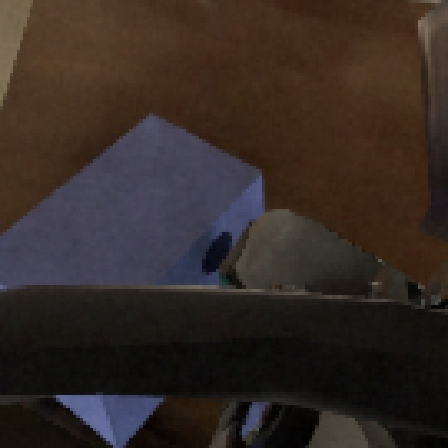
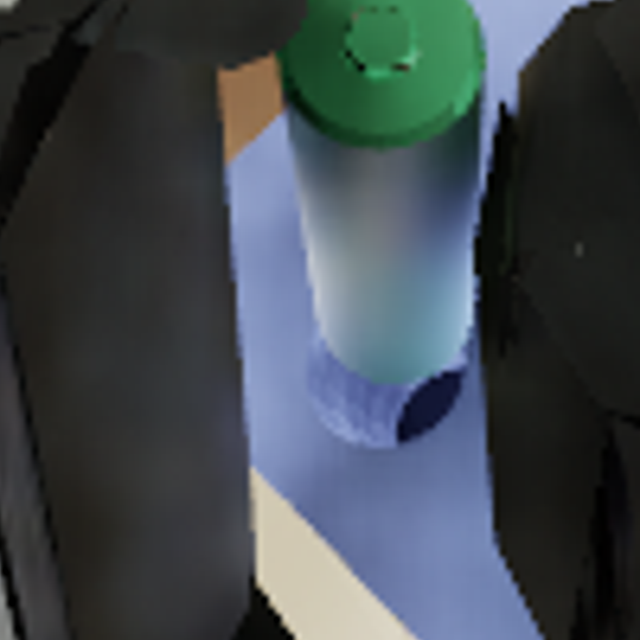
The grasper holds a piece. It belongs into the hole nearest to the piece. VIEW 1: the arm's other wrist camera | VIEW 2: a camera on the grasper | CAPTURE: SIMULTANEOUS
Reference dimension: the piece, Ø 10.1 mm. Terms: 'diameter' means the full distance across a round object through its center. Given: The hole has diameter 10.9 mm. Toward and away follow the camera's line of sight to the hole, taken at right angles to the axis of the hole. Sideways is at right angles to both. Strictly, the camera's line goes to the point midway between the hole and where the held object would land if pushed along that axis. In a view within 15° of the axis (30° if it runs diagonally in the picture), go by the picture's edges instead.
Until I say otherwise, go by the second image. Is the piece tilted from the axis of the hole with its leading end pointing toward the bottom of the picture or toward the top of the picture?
down

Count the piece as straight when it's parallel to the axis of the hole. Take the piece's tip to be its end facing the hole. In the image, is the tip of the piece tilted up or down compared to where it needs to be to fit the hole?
down

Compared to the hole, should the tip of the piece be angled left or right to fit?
Right.

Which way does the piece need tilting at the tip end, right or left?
Right

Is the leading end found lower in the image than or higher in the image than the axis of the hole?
higher

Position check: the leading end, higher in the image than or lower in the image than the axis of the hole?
higher

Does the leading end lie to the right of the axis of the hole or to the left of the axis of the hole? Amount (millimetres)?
1.4 mm right

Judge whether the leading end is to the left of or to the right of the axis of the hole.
right

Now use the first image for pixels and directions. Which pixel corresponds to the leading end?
(231, 263)

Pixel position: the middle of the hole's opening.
(217, 252)

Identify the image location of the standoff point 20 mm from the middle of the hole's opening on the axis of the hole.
(286, 295)

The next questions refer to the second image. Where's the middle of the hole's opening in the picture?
(384, 365)

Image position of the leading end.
(394, 311)

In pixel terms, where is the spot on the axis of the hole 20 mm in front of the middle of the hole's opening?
(306, 297)

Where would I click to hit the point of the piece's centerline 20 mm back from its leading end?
(389, 211)

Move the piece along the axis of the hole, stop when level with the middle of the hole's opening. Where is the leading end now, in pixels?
(404, 321)

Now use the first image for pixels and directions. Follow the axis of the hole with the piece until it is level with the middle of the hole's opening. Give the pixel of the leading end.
(222, 257)

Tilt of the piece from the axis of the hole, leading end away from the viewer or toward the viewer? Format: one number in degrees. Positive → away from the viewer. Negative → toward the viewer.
-7
